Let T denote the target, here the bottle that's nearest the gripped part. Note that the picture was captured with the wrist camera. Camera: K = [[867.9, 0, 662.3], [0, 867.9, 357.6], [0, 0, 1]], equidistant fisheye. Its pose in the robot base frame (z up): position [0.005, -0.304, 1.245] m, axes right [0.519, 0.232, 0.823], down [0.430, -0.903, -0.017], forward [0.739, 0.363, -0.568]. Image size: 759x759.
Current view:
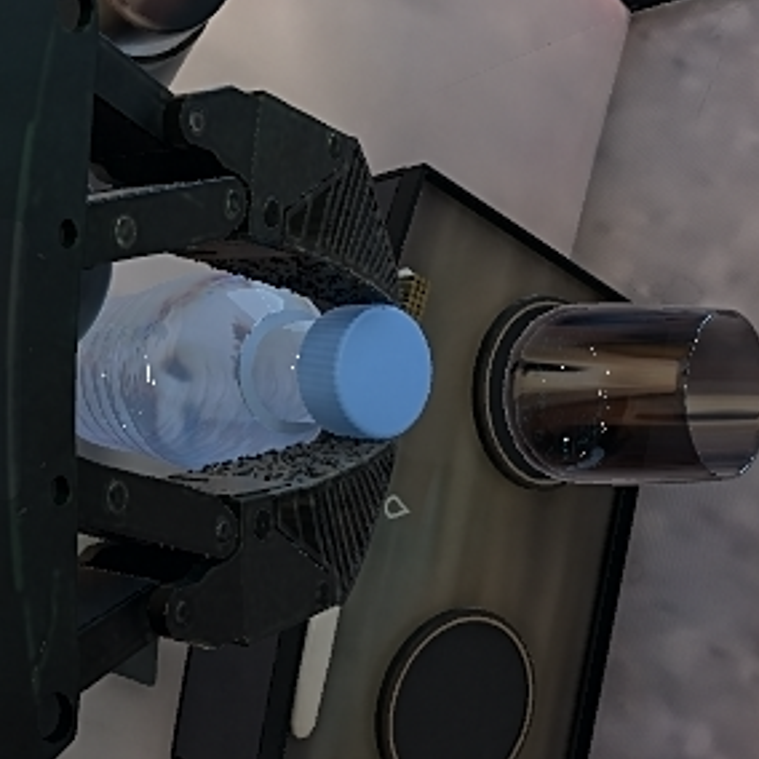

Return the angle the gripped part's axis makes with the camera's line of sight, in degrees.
40
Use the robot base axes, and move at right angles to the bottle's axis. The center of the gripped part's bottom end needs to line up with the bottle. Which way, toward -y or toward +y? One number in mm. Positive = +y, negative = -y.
+0.1
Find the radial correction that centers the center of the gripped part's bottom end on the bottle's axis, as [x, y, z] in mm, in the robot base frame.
[0.3, 0.1, 0.0]
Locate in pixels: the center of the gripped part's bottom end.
(347, 371)
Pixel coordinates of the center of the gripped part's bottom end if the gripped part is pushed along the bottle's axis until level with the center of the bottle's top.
(313, 371)
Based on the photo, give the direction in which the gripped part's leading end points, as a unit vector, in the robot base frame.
[-0.10, -0.03, -1.00]
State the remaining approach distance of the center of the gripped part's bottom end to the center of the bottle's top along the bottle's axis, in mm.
15.2 mm
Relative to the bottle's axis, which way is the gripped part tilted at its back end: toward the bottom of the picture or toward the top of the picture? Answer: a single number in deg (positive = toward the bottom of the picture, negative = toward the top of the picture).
+1
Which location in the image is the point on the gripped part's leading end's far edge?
(394, 370)
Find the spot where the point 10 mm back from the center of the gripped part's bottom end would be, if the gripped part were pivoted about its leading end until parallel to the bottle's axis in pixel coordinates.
(372, 370)
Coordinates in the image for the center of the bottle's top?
(314, 371)
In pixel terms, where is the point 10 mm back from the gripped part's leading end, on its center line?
(375, 371)
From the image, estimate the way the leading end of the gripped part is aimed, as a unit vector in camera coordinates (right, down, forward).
[-0.87, 0.00, 0.49]
